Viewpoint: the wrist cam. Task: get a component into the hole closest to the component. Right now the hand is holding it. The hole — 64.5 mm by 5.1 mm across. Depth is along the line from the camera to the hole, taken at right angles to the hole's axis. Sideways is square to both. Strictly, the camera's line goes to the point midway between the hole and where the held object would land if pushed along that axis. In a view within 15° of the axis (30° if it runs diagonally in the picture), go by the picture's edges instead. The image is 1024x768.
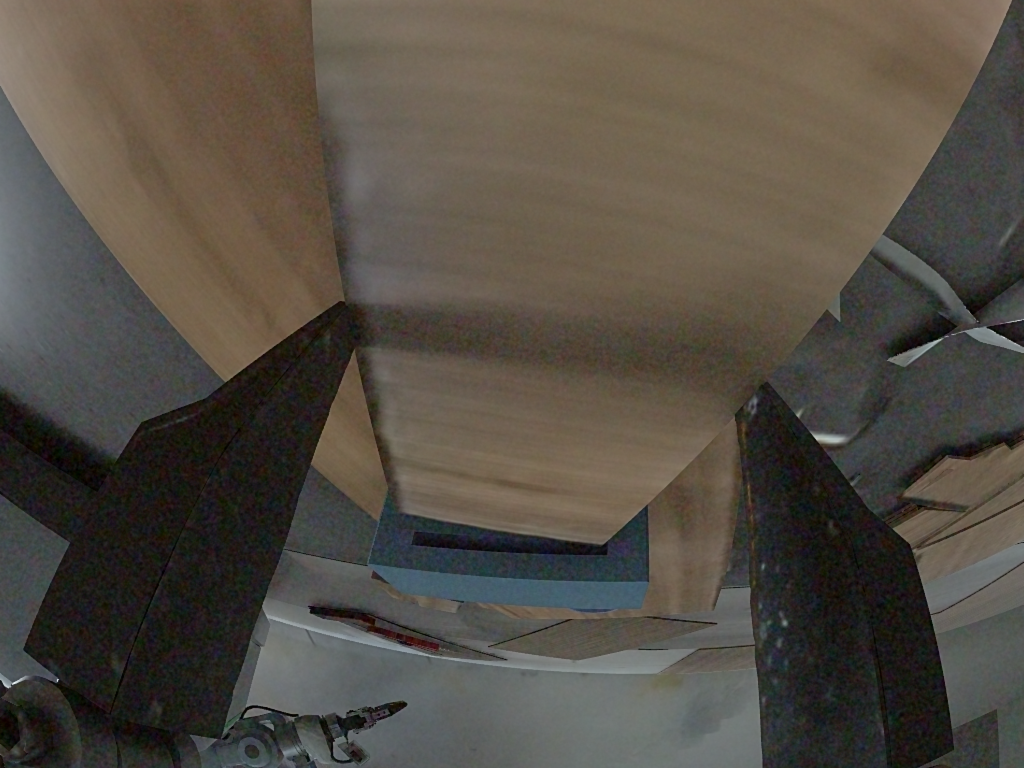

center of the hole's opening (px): [505, 545]
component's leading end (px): [499, 527]
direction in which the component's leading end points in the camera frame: [-0.14, 0.57, 0.81]
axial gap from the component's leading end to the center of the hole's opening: 1.37 cm
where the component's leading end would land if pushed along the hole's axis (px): [507, 544]
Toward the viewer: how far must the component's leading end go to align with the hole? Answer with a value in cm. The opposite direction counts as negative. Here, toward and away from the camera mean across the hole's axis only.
-0.03
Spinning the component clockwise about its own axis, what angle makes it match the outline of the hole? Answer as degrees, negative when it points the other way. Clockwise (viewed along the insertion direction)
0
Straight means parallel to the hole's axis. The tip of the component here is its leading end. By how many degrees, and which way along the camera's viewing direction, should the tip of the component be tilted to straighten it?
14° toward the camera
